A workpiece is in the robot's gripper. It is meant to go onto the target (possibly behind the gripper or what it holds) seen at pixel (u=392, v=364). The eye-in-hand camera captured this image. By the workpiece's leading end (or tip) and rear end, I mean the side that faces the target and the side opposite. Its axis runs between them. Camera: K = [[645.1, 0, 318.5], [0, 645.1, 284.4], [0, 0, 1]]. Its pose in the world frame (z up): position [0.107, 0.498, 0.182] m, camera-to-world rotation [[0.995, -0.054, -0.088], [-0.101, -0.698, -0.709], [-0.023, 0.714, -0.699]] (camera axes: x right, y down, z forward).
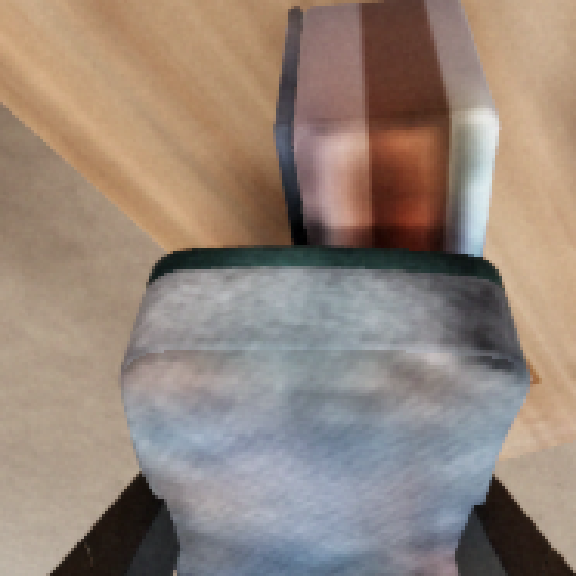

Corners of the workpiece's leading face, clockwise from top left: (138, 237), (508, 245), (430, 533), (203, 528)
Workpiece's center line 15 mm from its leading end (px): (318, 477)
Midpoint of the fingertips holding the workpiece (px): (327, 441)
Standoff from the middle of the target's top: 14.6 mm
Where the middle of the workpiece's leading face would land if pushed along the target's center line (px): (320, 371)
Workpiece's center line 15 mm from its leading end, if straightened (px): (317, 479)

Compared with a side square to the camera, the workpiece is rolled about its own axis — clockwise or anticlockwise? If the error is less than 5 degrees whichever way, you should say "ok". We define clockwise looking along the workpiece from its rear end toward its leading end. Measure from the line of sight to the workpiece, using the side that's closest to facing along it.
ok

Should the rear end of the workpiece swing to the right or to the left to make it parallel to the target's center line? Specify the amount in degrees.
1 degree left

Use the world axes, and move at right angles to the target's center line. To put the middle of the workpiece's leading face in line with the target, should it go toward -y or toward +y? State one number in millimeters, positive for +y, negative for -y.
1.5

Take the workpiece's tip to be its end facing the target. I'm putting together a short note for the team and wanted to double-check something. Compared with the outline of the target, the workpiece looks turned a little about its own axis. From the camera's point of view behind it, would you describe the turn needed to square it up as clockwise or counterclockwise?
Counterclockwise

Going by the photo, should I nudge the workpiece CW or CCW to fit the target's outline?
Nudge it 7° CCW.

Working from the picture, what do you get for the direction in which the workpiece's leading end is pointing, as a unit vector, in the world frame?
[-0.01, -0.06, -1.00]

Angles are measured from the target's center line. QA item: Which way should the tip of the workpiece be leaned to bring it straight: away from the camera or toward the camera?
The tip should be leaned 3° toward the camera.

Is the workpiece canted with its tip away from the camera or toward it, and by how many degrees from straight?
Tip away from the camera, 3°

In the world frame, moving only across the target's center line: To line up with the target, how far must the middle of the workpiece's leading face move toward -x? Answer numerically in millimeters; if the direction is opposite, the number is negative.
-18.0

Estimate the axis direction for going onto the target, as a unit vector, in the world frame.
[0.00, 0.00, -1.00]
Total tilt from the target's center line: 3 degrees
